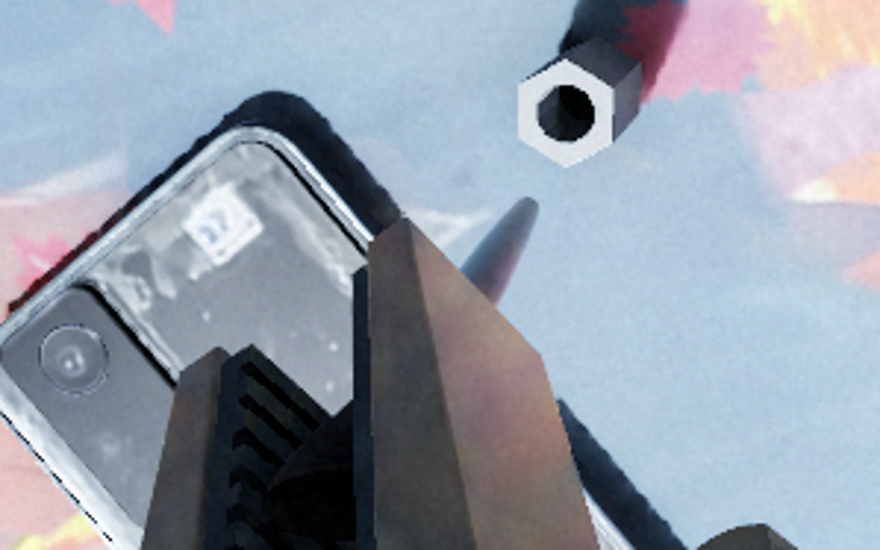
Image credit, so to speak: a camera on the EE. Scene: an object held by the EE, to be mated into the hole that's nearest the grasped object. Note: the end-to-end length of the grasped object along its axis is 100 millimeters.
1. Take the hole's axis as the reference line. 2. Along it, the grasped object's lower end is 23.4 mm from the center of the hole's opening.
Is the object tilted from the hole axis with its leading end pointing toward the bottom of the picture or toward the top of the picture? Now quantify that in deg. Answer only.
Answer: Down, 3°

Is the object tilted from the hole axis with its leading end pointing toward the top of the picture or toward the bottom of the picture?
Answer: Down
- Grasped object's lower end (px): x=526, y=209
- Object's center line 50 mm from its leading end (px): x=460, y=314
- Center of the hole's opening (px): x=565, y=113
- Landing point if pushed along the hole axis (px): x=566, y=167

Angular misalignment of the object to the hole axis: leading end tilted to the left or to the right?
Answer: Left
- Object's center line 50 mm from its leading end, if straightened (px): x=405, y=336

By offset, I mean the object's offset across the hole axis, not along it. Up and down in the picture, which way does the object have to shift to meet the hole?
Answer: Up

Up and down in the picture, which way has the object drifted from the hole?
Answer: Down
